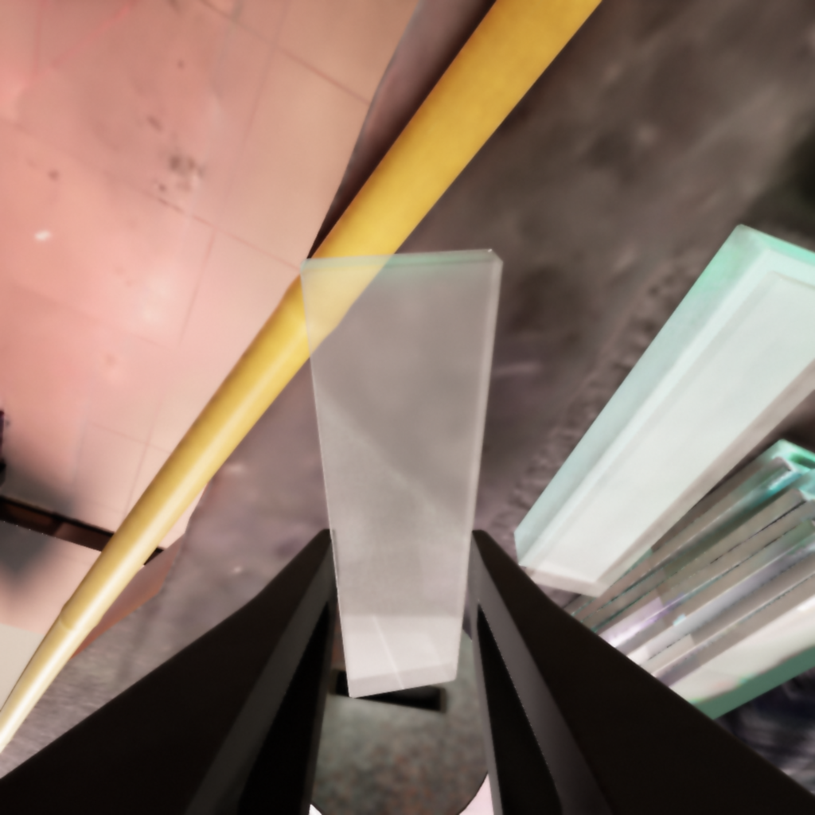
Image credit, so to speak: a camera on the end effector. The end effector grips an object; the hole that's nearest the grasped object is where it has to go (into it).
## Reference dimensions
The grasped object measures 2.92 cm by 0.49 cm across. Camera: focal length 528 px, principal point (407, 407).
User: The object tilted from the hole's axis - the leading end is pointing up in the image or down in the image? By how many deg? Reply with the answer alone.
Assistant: 5° down

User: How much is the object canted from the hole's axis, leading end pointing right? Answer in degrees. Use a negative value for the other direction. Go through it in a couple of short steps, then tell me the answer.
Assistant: Leading end at (402, 680)
50 mm back along its center line: (402, 561)
If it were straight, that would be at (472, 584)
The difference has a component of 66.1 px left
At about 4.42 px/mm, that's 66.1 / 4.42 = 15.0 mm
Its rear end leans asin(15.0 / 50) = 17° that way, so its leading end points right
Answer: 17

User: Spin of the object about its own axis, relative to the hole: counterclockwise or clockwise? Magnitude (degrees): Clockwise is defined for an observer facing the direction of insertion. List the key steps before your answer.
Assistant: Across its leading end, its midline runs from (348, 689) to (454, 672)
Matched to the hole, that would run from (349, 679) to (456, 682)
So it's rolled about 11° counterclockwise
Answer: 11° counterclockwise

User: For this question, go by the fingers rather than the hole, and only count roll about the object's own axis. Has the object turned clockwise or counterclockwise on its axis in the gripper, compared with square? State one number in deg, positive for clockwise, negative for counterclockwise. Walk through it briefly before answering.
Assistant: Across its leading end, its midline runs from (348, 689) to (454, 672)
Square in the fingers, that would run from (349, 680) to (455, 681)
So it's rolled about 10° counterclockwise
Answer: -10
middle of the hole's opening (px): (389, 691)
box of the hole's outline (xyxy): [334, 670, 440, 711]
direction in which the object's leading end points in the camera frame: [-0.01, 0.82, 0.58]
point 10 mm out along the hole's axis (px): (400, 676)
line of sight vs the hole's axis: 27°
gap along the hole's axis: 7.1 mm
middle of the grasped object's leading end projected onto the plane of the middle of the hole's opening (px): (394, 691)
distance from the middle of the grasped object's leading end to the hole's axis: 1.6 mm
